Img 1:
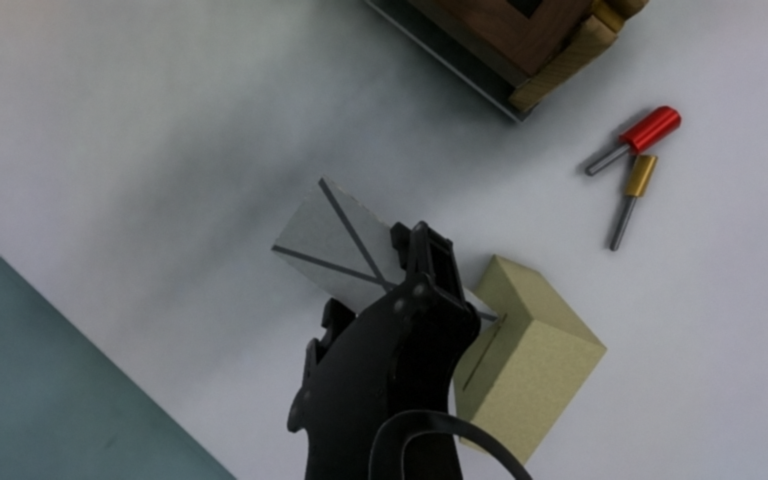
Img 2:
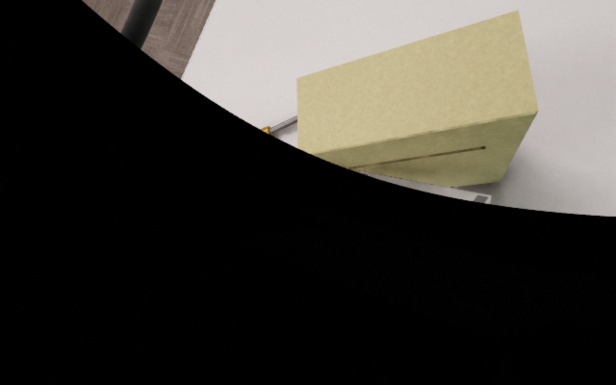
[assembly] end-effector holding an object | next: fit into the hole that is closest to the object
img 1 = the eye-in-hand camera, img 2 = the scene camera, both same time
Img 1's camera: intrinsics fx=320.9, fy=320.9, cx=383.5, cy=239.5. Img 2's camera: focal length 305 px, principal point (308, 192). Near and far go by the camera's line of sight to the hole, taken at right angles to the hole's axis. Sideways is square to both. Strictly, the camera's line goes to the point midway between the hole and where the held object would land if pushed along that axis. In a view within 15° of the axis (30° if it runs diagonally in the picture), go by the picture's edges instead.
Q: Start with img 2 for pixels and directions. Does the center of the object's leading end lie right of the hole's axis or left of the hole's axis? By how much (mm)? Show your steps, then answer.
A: Leading end at (419, 182), hole at (411, 158)
Gap along the axis ≈ 9.8 mm
Pushed straight in, it lands at (417, 161)
Its miss has a component of 5.5 px right
Scale that way ≈ 2.41 px/mm
Offset = 5.5 / 2.41 = 2.3 mm
=> 2.3 mm right
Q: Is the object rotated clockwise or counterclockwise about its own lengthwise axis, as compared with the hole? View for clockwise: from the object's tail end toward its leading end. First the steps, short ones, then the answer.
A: Across its leading end, its midline runs from (358, 170) to (491, 195)
Matched to the hole, that would run from (359, 172) to (492, 194)
So it's rolled about 5° clockwise
=> clockwise
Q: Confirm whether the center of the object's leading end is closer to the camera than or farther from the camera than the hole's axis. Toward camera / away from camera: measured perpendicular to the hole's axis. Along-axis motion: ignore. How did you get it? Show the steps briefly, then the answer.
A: Img 2: leading end at (419, 182), hole at (411, 158)
Img 1: leading end at (466, 345), hole at (483, 353)
Let g be the gap along the axis, d the offset away from img 2's camera, and s the offset to the right in img 2
s ≈ 2.3 mm
In img 2 it looks 10.6 mm out along the axis: 0.96 g + 0.3 d = 10.6
In img 1 it looks -0.6 mm across the axis (down is positive): -0.57 d + 0.82 s = -0.6
Solving: g = 9.7 mm, d = 4.4 mm
=> farther
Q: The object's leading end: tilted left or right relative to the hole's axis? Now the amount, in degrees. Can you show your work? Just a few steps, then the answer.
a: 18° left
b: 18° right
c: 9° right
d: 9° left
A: Leading end at (419, 182)
10 mm back along its center line: (414, 204)
If it were straight, that would be at (421, 204)
The difference has a component of 7.6 px left
At about 2.45 px/mm, that's 7.6 / 2.45 = 3.1 mm
Its tail end leans asin(3.1 / 10) = 18° that way, so its leading end points right
=> b
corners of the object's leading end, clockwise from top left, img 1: (434, 369), (500, 315), (501, 317), (434, 372)
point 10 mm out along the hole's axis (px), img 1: (467, 347)
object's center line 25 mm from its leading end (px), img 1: (434, 320)
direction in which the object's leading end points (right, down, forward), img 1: [0.78, 0.61, 0.12]
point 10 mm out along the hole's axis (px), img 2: (413, 181)
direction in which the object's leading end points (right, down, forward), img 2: [0.28, -0.95, 0.13]
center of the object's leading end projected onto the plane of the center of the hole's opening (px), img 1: (481, 351)
